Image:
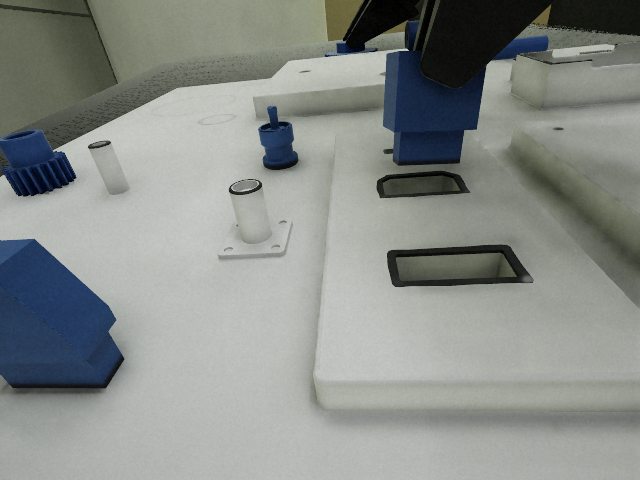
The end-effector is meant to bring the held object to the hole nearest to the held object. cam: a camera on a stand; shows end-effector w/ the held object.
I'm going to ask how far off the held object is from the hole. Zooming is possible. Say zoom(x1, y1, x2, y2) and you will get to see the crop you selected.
zoom(330, 60, 490, 220)
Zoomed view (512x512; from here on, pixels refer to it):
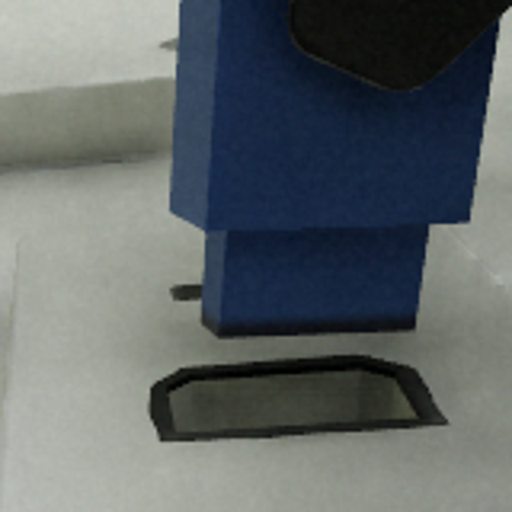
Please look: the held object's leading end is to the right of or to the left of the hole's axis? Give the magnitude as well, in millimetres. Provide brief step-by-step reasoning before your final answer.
Bottom at x=301, y=324, hole at x=286, y=395
Gap along the axis ≈ 5.0 mm
Pushed straight in, it lands at x=298, y=378
Its miss has a component of 11.1 px to the right
Scale that way ≈ 11.98 px/mm
Offset = 11.1 / 11.98 = 0.9 mm
=> right, 0.9 mm
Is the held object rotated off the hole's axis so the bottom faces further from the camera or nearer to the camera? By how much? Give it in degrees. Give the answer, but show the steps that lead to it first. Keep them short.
Bottom at x=301, y=324
10 mm back along its center line: x=313, y=202
If it were straight, that would be at x=307, y=206
The difference has a component of 5.6 px further from the camera
At about 3.57 px/mm, that's 5.6 / 3.57 = 1.6 mm
Its top leans asin(1.6 / 10) = 9° that way, so its bottom points nearer to the camera
=> nearer, 9 degrees
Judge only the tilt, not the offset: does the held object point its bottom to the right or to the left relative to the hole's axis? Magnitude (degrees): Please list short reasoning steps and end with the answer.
Bottom at x=301, y=324
10 mm back along its center line: x=313, y=202
If it were straight, that would be at x=307, y=206
The difference has a component of 5.7 px to the right
At about 12.82 px/mm, that's 5.7 / 12.82 = 0.4 mm
Its top leans asin(0.4 / 10) = 2° that way, so its bottom points to the left
=> left, 2 degrees
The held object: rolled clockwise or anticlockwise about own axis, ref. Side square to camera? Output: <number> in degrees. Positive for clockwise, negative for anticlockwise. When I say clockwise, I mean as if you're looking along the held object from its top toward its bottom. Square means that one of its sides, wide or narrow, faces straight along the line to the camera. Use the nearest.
-20
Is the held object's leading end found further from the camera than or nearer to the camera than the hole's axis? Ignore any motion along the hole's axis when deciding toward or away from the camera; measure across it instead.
further
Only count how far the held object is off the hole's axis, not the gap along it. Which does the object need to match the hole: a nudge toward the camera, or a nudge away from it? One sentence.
It needs a nudge toward the camera.
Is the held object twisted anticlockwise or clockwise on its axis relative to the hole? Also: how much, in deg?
anticlockwise, 9 degrees
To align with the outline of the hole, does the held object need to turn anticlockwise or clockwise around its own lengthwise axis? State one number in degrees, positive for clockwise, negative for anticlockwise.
9
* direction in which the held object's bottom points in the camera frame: [0.02, 0.91, 0.42]
